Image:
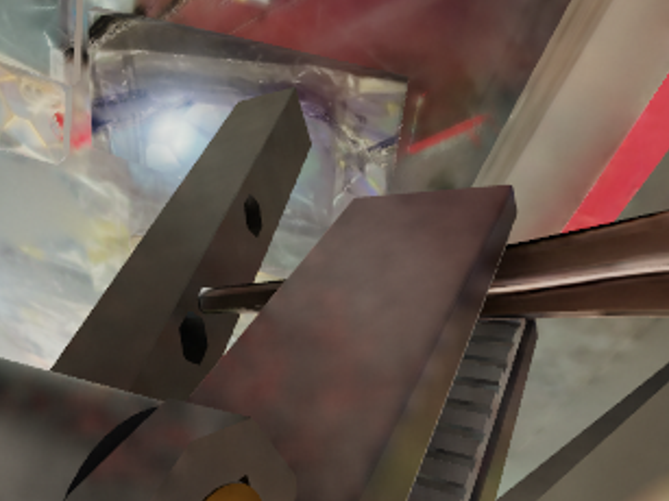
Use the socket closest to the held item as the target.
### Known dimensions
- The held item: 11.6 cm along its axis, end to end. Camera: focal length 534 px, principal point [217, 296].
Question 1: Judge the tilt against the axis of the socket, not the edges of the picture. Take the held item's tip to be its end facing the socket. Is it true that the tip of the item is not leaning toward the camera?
Yes
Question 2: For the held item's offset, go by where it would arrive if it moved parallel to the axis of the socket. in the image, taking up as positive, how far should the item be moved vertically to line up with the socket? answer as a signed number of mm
-7 mm
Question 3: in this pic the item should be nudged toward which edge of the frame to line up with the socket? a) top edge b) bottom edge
b
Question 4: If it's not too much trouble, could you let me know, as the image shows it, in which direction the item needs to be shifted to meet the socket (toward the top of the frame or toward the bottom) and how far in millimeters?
Toward the bottom of the frame, 7 mm
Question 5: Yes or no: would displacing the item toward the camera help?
Yes
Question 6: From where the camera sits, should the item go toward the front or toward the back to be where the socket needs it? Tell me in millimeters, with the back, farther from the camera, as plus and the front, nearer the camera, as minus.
-2 mm
